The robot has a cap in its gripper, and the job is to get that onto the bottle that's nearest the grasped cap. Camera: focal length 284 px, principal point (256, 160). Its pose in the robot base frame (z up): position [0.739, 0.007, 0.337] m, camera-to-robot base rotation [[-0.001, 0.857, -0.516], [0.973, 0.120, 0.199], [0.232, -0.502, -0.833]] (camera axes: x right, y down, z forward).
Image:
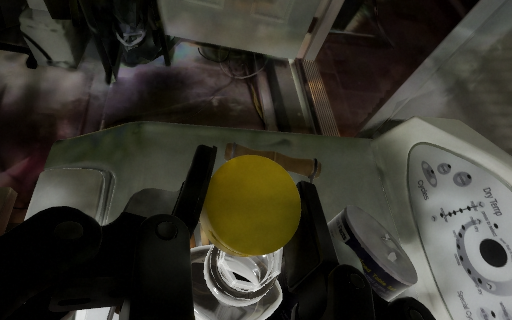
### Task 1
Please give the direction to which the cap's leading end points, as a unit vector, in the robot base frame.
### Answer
[-0.18, -0.11, -0.98]
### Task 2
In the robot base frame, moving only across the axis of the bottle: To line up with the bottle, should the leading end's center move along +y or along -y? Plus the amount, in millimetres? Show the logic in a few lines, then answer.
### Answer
Move right ≈ 9.5 mm, along [0.00, 1.00, 0.00]
Move down in the image ≈ 10.3 mm, along [1.00, 0.00, 0.00]
y: 9.5 × 1.0 + 10.3 × 0.0 = 9.5 mm
Answer: +y, 9.5 mm
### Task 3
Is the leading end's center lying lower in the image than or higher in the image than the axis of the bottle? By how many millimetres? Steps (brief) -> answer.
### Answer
Leading end at (243, 209), bottle at (252, 253)
Gap along the axis ≈ 24.5 mm
Pushed straight on, it lands at (232, 228)
Its miss has a component of 22.9 px up in the image
Scale that way ≈ 2.22 px/mm
Offset = 22.9 / 2.22 = 10.3 mm
Answer: higher, 10.3 mm
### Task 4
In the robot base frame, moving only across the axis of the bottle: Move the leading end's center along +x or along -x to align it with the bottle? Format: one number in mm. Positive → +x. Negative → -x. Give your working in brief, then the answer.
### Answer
Move right ≈ 9.5 mm, along [0.00, 1.00, 0.00]
Move down in the image ≈ 10.3 mm, along [1.00, 0.00, 0.00]
x: 9.5 × 0.0 + 10.3 × 1.0 = 10.3 mm
Answer: 10.3
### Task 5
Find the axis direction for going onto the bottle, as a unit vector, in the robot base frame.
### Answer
[0.00, 0.00, -1.00]
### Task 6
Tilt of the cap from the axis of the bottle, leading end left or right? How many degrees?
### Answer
left, 6°
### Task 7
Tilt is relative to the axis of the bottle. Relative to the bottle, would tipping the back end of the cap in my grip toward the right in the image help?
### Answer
No
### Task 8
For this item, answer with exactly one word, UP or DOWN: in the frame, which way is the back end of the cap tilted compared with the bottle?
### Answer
DOWN
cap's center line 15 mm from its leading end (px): (256, 202)
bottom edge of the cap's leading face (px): (239, 257)
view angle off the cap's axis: 19°
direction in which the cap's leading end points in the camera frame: [-0.33, 0.32, 0.89]
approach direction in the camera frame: [-0.23, 0.50, 0.83]
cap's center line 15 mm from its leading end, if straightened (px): (251, 194)
